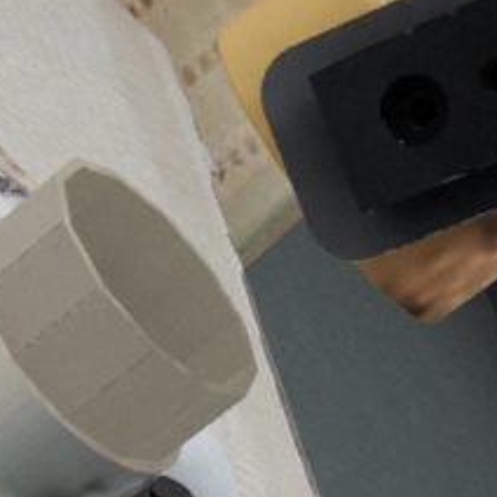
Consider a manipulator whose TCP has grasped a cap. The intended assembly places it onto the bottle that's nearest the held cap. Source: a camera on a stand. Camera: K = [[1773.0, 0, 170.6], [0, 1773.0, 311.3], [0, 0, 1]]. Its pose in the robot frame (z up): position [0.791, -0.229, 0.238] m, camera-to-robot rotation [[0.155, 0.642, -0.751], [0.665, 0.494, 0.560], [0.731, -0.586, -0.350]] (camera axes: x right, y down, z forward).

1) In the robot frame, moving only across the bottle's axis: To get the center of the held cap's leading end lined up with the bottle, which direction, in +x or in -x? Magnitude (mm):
-x, 2.5 mm

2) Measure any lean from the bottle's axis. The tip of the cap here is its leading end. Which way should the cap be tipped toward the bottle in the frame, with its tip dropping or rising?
dropping

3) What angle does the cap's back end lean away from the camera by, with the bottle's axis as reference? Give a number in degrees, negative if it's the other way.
3

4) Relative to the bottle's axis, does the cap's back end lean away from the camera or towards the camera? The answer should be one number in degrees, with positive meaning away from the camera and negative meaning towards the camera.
3

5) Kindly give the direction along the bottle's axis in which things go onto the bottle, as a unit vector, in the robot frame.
[0.00, 0.00, -1.00]

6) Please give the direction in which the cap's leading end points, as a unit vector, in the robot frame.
[0.02, -0.07, -1.00]
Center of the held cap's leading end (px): (328, 175)
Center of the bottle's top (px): (160, 275)
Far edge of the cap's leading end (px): (351, 155)
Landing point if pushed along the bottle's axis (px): (176, 298)
